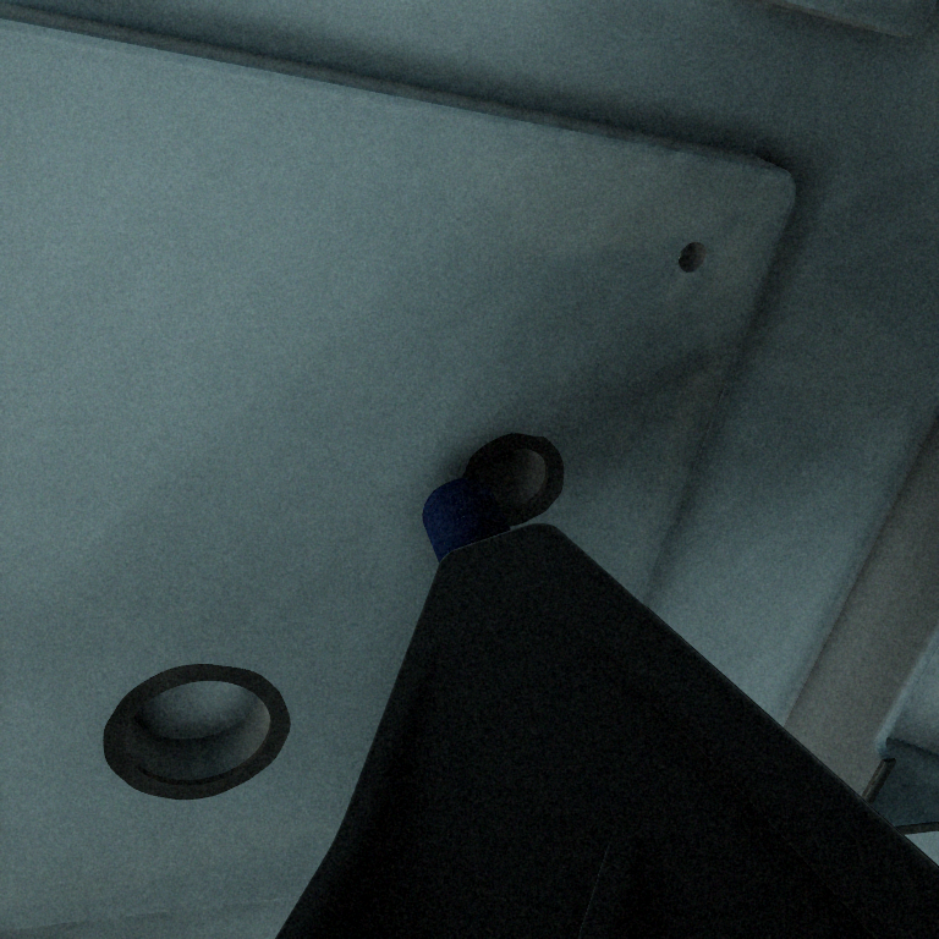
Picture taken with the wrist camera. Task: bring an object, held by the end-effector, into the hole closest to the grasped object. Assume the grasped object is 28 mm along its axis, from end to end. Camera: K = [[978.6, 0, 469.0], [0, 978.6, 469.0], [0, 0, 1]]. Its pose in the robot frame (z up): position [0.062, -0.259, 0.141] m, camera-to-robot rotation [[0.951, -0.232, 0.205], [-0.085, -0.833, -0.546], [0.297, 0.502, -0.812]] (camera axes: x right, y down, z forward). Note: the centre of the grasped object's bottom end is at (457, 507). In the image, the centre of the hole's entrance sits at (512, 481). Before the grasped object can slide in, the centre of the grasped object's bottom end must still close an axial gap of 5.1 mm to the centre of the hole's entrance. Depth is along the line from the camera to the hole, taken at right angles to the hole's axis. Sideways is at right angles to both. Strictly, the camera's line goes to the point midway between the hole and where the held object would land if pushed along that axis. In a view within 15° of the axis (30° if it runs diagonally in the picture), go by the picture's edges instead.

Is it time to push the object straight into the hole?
No. Swing the object's back end 3° right, pivoting on its leading end. Move the object 7 mm right and 5 mm away from the camera. Then push it straight in.

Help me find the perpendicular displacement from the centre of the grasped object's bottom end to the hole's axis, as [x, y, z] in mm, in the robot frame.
[8.1, -2.1, 0.0]

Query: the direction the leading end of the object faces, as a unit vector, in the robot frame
[0.05, 0.00, -1.00]

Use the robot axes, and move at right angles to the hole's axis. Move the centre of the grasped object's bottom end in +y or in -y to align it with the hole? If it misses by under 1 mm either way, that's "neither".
-y

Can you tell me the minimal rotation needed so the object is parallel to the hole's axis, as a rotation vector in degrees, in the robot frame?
[0, 3, 0]

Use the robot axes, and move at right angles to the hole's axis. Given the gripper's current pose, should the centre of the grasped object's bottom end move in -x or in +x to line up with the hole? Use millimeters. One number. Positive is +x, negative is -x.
8
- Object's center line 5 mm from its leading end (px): (468, 533)
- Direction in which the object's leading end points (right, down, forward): [-0.25, -0.52, 0.82]
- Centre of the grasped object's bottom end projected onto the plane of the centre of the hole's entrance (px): (444, 483)
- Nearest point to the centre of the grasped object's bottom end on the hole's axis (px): (528, 505)
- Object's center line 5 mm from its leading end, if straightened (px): (471, 532)
